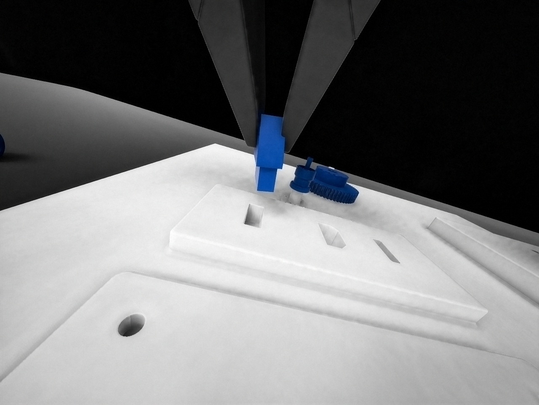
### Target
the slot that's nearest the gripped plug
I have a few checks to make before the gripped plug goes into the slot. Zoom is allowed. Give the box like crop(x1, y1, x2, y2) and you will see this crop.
crop(190, 100, 350, 260)
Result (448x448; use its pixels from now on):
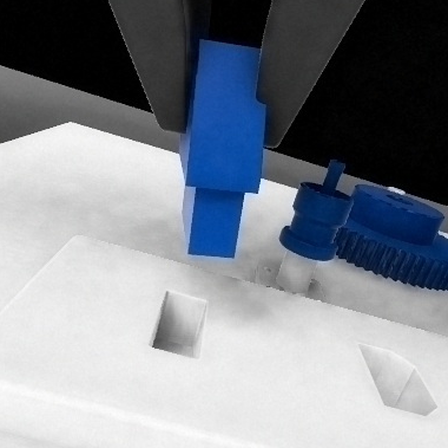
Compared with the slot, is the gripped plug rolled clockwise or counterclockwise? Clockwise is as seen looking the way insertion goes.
counterclockwise
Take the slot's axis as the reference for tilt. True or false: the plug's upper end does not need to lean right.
false
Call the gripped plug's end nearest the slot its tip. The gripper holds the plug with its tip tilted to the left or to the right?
The tip is tilted to the right.
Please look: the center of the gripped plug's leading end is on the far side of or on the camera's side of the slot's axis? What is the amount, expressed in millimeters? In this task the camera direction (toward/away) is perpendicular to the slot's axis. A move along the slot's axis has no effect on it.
far side, 2 mm
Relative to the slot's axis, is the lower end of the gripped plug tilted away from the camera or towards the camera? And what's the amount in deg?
away, 1.8°
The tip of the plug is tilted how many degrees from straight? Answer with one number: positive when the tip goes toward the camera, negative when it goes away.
-1.8°
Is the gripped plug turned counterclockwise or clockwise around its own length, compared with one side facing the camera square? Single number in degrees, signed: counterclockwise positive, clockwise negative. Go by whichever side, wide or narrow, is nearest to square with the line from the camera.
7.7
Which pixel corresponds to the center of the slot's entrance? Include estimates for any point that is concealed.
(181, 320)
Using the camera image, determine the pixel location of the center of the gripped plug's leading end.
(205, 233)
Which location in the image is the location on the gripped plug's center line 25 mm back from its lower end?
(229, 53)
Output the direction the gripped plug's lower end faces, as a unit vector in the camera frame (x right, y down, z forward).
[-0.14, 0.89, 0.43]
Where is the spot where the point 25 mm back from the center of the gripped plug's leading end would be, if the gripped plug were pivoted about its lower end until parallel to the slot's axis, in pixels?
(254, 59)
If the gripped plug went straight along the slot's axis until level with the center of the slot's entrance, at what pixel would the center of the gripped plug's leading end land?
(182, 314)
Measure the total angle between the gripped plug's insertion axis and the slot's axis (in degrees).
8.0°
